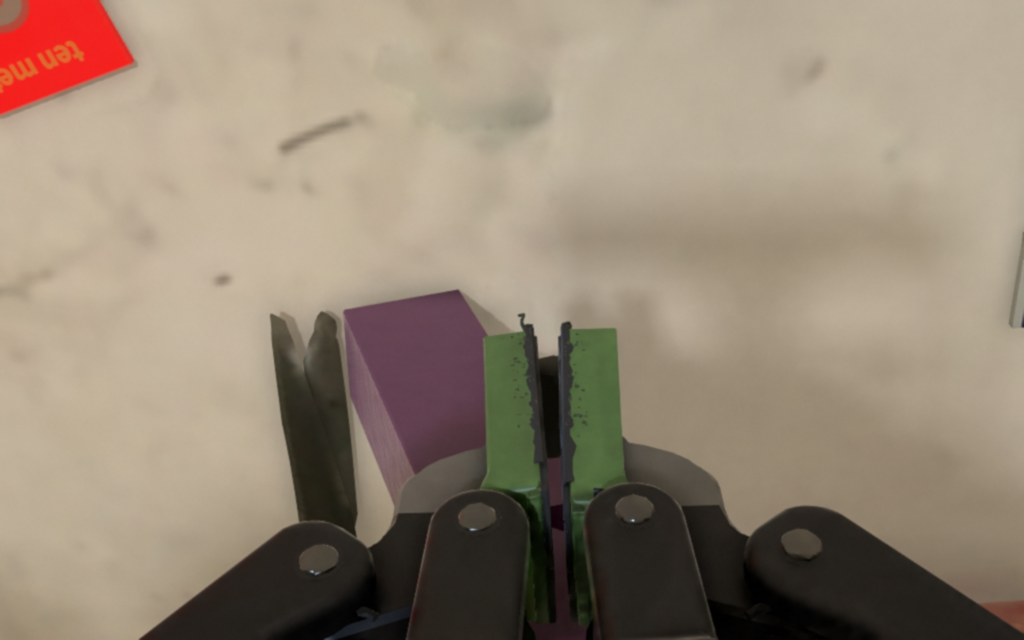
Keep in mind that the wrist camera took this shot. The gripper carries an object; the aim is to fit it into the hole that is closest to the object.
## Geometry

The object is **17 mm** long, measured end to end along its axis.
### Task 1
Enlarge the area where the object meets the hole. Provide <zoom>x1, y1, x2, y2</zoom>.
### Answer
<zoom>390, 340, 680, 630</zoom>
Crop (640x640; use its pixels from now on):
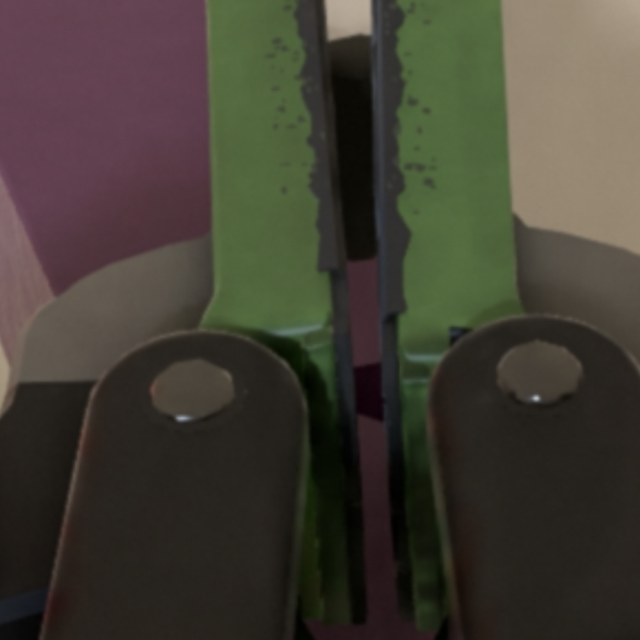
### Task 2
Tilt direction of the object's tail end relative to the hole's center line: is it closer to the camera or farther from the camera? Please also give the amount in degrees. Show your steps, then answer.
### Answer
Leading end at (353, 249)
10 mm back along its center line: (358, 133)
If it were straight, that would be at (358, 142)
The difference has a component of 10.2 px farther from the camera
At about 8.48 px/mm, that's 10.2 / 8.48 = 1.2 mm
Its tail end leans asin(1.2 / 10) = 7° that way, so its leading end points closer to the camera
Final answer: 7 degrees farther
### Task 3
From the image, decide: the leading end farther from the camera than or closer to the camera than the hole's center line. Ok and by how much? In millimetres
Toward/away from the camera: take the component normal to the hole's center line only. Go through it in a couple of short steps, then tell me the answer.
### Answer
Leading end at (353, 249), hole at (381, 390)
Gap along the axis ≈ 15.7 mm
Pushed straight in, it lands at (345, 404)
Its miss has a component of 15.9 px closer to the camera
Scale that way ≈ 9.03 px/mm
Offset = 15.9 / 9.03 = 1.8 mm
Final answer: 1.8 mm closer
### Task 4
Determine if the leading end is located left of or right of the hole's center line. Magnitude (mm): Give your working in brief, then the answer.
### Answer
Leading end at (353, 249), hole at (381, 390)
Gap along the axis ≈ 15.7 mm
Pushed straight in, it lands at (345, 404)
Its miss has a component of 35.5 px left
Scale that way ≈ 12.79 px/mm
Offset = 35.5 / 12.79 = 2.8 mm
Final answer: 2.8 mm left
